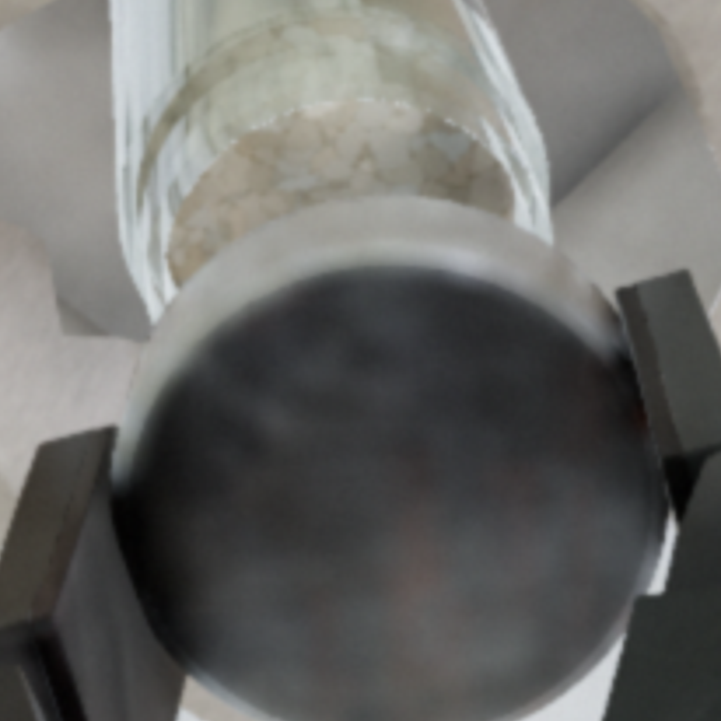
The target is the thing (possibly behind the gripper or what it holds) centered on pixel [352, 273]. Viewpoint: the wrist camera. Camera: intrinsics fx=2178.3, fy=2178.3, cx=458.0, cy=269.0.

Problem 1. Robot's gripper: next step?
Swing the held lid's rear end 5° right and 10° farther from the camera, pivoting on its leading end. Shift the held lid 3 mm closer to the camera. Then guide it straight on.
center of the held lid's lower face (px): [390, 446]
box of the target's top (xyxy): [146, 85, 555, 446]
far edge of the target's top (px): [392, 443]
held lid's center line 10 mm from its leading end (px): [390, 496]
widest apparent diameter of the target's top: 413 px
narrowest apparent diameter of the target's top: 360 px
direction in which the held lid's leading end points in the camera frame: [-0.04, -0.33, 0.94]
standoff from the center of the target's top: 26 mm
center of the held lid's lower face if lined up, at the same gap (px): [386, 417]
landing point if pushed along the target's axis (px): [356, 300]
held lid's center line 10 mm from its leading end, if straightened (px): [405, 512]
